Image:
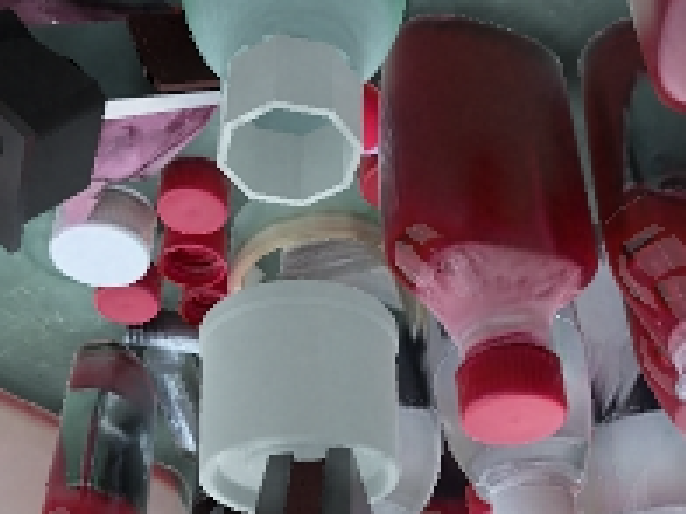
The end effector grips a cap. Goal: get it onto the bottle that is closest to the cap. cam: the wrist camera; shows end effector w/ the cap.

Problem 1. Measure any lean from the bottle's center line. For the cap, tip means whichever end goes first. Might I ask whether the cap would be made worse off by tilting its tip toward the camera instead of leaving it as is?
Yes

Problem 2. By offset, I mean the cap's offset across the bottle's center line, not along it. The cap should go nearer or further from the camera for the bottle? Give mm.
Nearer, 5.8 mm.

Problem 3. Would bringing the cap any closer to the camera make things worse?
No
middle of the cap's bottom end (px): [298, 329]
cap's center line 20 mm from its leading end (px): [300, 443]
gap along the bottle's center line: 32.3 mm
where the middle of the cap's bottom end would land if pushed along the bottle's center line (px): [302, 180]
